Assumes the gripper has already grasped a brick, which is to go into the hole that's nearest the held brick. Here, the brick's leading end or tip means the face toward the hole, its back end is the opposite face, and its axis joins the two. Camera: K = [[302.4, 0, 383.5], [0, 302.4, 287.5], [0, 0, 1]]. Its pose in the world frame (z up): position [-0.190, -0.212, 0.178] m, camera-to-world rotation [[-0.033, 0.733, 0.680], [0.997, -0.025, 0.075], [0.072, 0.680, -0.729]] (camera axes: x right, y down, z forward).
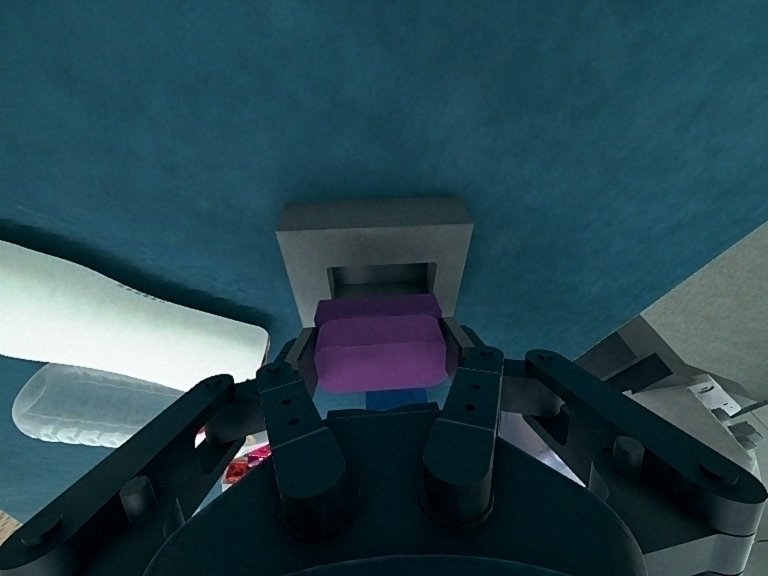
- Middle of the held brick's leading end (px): [378, 320]
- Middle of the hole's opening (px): [382, 285]
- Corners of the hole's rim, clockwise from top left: [326, 267], [437, 262], [431, 302], [332, 307]
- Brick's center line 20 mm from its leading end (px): [380, 342]
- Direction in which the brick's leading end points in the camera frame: [-0.06, -0.48, 0.87]
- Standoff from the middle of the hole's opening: 29.8 mm
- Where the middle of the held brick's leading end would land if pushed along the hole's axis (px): [375, 285]
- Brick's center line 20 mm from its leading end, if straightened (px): [380, 349]

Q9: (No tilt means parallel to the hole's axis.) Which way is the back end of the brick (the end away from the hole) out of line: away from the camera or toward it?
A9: Toward it

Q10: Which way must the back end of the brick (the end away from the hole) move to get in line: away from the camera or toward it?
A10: Away from the camera

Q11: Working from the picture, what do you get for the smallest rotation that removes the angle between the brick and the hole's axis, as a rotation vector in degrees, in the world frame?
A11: [-1, 14, 0]

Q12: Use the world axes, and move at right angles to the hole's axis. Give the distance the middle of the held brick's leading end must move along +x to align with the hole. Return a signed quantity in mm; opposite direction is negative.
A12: 0.3

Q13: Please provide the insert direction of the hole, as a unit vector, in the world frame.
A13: [0.00, 0.00, -1.00]
